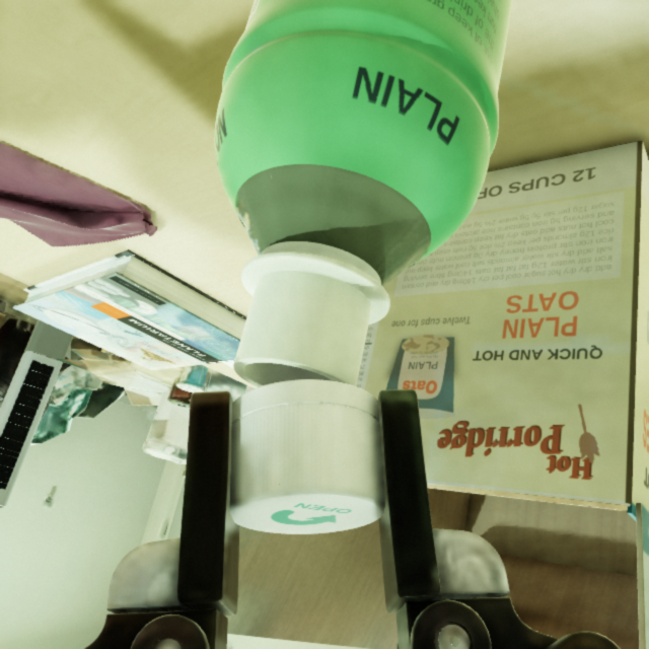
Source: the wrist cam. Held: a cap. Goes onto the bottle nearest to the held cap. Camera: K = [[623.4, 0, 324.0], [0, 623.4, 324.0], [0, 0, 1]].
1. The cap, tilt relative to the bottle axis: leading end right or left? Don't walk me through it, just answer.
Left
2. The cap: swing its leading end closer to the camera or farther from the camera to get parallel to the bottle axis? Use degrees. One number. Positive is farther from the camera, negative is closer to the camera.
-10.8
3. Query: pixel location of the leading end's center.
(305, 412)
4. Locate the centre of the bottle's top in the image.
(293, 382)
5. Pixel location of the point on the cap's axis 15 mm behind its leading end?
(306, 485)
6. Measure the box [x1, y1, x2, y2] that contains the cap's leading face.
[229, 378, 380, 440]
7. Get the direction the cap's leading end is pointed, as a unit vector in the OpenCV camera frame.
[-0.03, -0.85, 0.52]
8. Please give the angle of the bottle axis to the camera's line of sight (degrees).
74.0
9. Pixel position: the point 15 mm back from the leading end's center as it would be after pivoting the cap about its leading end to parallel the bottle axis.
(288, 486)
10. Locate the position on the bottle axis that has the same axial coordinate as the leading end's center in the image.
(287, 406)
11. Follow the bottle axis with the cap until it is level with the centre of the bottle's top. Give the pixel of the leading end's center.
(310, 389)
